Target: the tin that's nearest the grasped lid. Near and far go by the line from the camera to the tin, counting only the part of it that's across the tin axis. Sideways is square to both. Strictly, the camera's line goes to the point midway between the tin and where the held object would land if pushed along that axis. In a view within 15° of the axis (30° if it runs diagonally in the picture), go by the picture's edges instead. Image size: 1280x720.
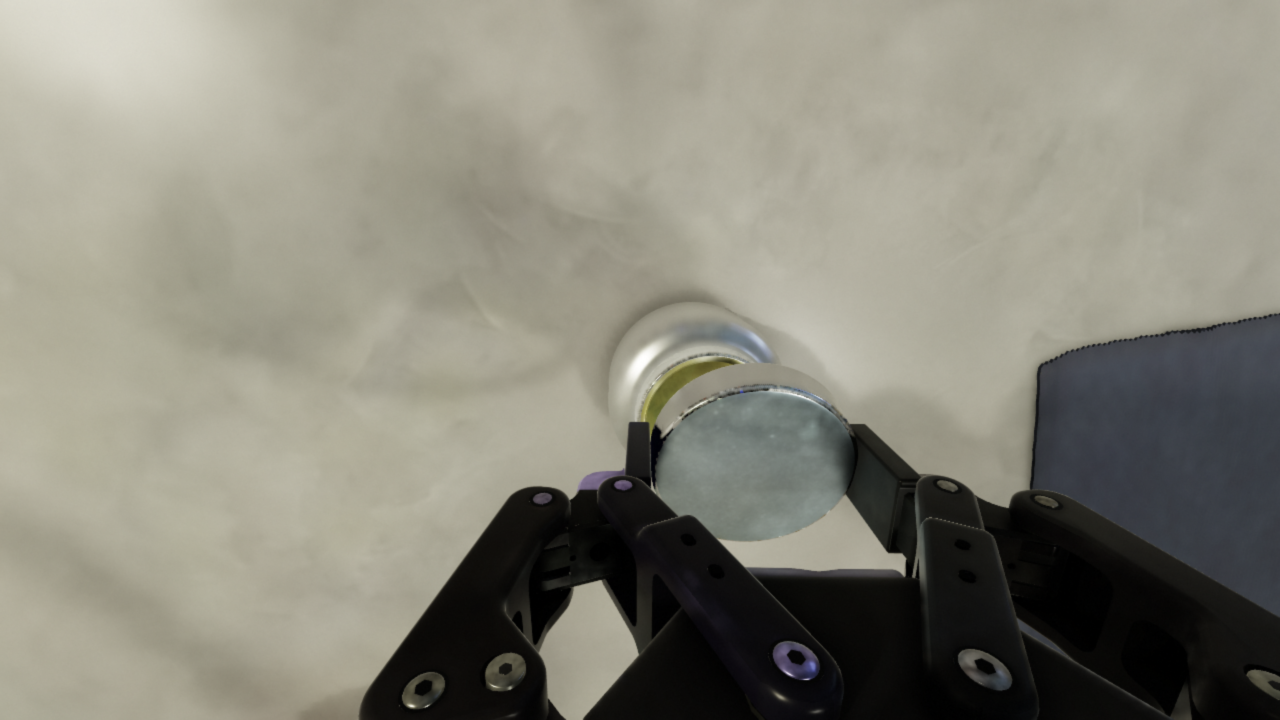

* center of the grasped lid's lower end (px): [746, 445]
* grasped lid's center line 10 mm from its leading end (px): [751, 465]
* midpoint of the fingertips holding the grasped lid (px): [743, 443]
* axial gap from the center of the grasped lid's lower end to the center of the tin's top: 35.6 mm
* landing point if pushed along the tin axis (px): [722, 406]
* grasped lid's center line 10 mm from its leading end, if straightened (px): [755, 459]

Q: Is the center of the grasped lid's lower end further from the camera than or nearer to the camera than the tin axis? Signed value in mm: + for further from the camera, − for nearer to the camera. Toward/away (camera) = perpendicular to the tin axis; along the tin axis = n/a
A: -3.9

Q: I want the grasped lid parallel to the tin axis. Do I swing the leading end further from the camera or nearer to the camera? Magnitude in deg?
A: 10.1 degrees further

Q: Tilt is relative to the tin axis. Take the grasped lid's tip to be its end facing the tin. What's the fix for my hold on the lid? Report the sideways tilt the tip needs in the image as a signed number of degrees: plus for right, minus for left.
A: -10.6°

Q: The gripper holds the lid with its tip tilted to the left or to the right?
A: The tip is tilted to the right.
